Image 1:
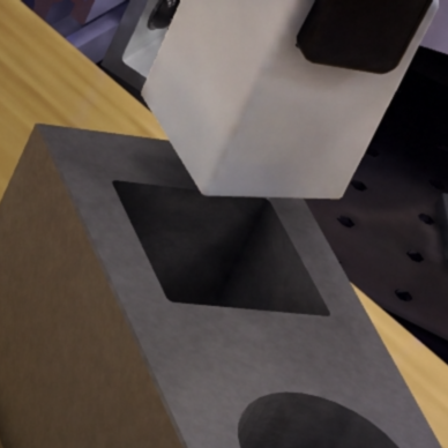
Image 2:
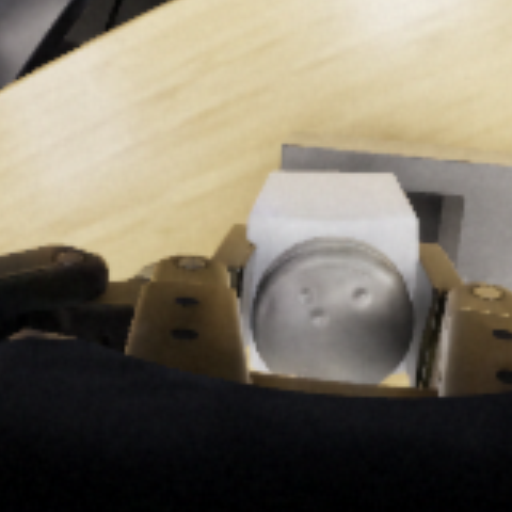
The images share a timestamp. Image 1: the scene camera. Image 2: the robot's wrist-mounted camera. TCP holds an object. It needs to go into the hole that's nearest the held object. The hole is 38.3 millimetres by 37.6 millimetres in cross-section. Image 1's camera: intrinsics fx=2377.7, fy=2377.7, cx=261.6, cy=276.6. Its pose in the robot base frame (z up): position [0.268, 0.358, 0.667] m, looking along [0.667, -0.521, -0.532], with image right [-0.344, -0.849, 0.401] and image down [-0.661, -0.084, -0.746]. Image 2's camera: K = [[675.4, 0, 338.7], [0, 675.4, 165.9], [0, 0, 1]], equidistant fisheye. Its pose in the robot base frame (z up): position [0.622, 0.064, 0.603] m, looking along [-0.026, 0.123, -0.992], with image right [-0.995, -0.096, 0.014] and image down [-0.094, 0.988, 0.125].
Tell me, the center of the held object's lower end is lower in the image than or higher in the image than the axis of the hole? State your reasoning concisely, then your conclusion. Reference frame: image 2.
Leading end at (331, 233), hole at (395, 253)
Gap along the axis ≈ 11.7 mm
Pushed straight in, it lands at (330, 224)
Its miss has a component of 29.4 px up in the image
Scale that way ≈ 3.31 px/mm
Offset = 29.4 / 3.31 = 8.9 mm
Final answer: higher

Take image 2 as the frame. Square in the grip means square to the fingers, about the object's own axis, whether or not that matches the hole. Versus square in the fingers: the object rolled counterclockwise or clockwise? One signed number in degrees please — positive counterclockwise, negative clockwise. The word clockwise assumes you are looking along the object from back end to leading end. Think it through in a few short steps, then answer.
Across its leading end, its midline runs from (269, 232) to (392, 234)
Square in the fingers, that would run from (269, 226) to (391, 240)
So it's rolled about 6° counterclockwise
Final answer: 6

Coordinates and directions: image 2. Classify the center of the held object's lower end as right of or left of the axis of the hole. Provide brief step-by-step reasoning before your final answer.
Leading end at (331, 233), hole at (395, 253)
Gap along the axis ≈ 11.7 mm
Pushed straight in, it lands at (330, 224)
Its miss has a component of 64.6 px left
Scale that way ≈ 3.4 px/mm
Offset = 64.6 / 3.4 = 19.0 mm
Final answer: left

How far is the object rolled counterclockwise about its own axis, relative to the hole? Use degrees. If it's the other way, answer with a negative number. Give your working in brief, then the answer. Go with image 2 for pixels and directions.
Across its leading end, its midline runs from (269, 232) to (392, 234)
Matched to the hole, that would run from (269, 227) to (392, 238)
So it's rolled about 5° counterclockwise
Final answer: 5

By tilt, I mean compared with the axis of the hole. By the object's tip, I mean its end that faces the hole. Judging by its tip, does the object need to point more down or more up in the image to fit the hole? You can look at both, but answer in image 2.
down

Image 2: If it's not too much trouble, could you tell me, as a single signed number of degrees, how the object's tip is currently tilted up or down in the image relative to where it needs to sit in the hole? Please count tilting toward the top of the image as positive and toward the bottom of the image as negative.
+2°
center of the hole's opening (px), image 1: (220, 247)
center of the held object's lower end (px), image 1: (240, 146)
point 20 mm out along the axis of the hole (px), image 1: (260, 172)
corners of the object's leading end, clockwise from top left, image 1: (138, 92), (275, 99), (342, 200), (202, 197)
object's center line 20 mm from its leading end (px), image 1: (275, 70)
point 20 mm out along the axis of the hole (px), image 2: (402, 272)
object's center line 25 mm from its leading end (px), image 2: (331, 260)
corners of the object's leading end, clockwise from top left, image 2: (269, 170), (394, 172), (390, 292), (270, 291)
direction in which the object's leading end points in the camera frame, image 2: [-0.01, -0.16, 0.99]
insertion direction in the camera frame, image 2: [-0.01, -0.13, 0.99]
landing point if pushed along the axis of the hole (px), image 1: (218, 189)
